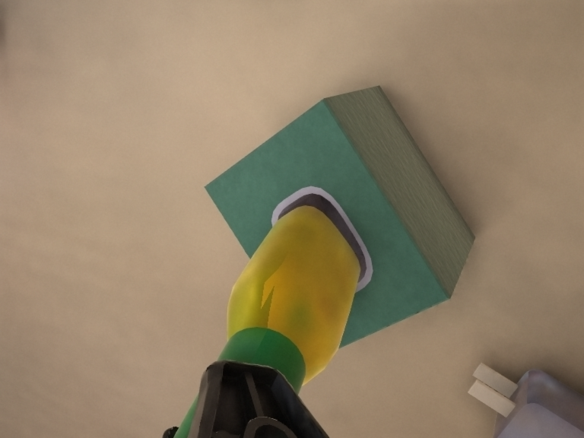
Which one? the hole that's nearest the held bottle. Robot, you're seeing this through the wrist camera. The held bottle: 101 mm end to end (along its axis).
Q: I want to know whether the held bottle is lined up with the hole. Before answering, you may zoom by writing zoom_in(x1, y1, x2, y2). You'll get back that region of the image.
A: zoom_in(150, 110, 420, 380)
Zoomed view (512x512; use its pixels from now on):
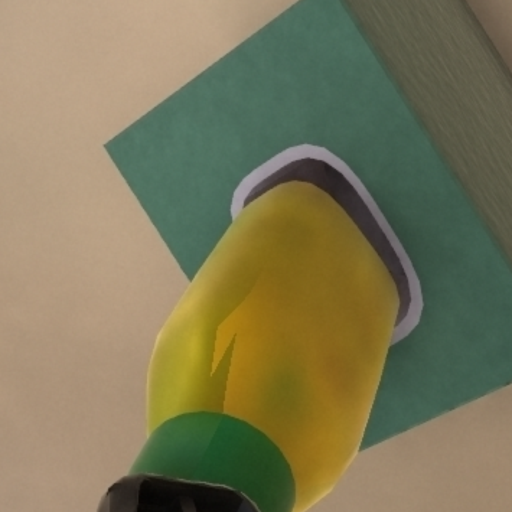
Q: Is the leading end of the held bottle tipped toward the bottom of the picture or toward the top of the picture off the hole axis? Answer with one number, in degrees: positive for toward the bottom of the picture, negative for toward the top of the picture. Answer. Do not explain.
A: -6
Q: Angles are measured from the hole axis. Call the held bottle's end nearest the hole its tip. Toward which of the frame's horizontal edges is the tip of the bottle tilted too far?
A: Toward the top edge
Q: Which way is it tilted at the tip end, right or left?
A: left
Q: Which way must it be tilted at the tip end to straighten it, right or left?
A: right
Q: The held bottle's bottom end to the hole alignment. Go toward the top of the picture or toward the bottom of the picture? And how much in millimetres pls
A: 0 mm
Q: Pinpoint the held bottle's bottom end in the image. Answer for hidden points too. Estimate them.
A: (317, 263)
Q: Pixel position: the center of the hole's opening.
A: (324, 256)
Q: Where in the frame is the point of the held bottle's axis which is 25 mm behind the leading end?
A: (281, 342)
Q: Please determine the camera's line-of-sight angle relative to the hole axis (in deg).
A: 29
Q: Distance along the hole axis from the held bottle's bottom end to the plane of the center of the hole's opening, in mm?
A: 4 mm
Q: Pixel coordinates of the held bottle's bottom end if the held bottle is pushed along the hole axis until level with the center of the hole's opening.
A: (327, 254)
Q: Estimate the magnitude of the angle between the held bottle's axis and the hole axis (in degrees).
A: 12
